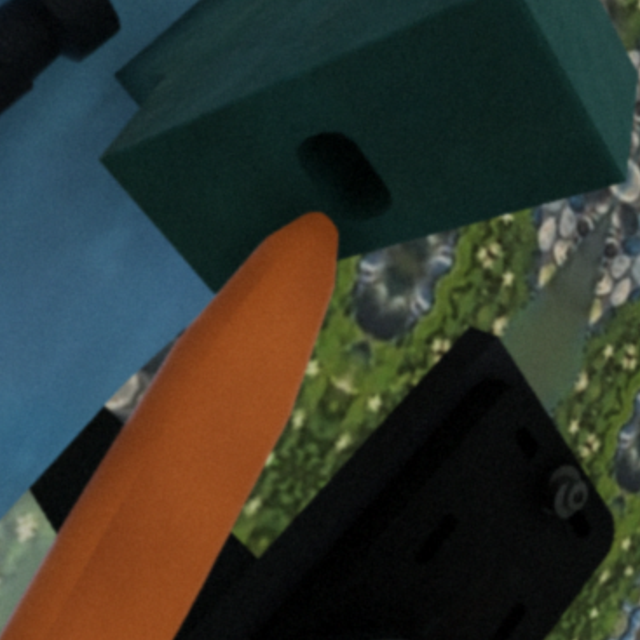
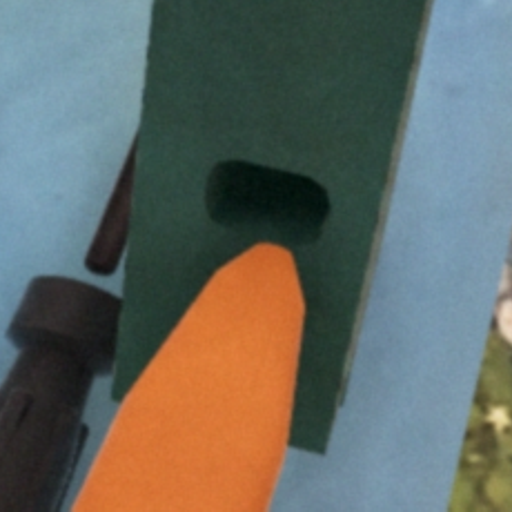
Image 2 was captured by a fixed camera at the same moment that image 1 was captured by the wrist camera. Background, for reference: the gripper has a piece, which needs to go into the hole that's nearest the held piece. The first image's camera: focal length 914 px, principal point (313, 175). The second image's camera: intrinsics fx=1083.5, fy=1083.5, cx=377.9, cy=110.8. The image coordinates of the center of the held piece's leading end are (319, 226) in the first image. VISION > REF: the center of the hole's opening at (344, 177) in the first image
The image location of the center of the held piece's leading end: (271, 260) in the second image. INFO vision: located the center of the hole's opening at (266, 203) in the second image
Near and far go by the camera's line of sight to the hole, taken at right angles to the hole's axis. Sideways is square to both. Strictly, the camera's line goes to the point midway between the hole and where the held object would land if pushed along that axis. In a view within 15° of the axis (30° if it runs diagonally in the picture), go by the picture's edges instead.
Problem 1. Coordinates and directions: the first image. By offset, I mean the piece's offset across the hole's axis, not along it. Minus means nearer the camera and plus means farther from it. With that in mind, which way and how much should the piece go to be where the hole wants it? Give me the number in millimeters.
-4.9 mm
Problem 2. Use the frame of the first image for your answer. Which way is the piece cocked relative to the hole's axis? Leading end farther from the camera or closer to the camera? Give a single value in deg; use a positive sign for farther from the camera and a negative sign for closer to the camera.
-5
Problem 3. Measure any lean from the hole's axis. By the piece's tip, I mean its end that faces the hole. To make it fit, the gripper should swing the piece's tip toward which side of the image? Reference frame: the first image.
Left
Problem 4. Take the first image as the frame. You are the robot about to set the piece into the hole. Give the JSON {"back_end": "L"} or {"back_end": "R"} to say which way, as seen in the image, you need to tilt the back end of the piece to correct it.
{"back_end": "R"}
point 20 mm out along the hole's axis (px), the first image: (299, 272)
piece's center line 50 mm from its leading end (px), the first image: (142, 539)
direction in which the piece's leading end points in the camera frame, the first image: [0.39, -0.64, 0.66]
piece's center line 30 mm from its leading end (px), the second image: (198, 444)
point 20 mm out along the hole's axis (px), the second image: (223, 291)
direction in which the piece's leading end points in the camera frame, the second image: [0.16, -0.49, 0.86]
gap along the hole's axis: 6.3 mm
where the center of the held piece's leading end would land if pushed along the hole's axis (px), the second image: (283, 234)
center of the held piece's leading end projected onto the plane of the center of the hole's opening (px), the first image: (332, 198)
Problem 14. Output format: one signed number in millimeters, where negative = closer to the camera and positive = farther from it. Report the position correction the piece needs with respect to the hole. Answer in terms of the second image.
-3.3
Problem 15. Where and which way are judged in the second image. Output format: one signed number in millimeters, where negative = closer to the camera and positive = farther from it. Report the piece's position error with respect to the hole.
3.3
